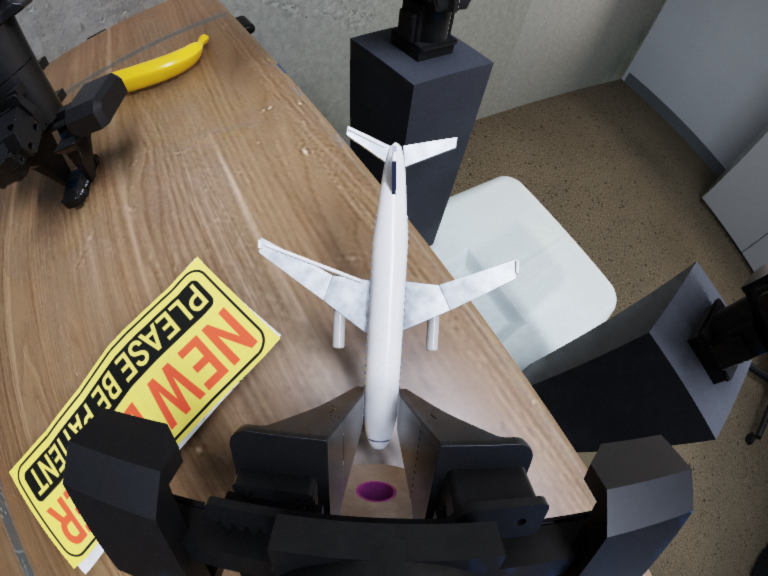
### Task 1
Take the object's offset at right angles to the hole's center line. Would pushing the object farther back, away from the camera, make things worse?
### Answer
No
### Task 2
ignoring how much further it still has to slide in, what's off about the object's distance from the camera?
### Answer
it's too close
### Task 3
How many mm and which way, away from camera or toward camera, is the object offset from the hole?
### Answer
2.8 mm toward the camera.
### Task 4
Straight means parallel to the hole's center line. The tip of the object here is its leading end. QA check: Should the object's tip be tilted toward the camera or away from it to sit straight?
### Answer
The tip should be tilted 3° away from the camera.
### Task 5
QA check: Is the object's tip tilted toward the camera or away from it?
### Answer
The tip is tilted 3° toward the camera.
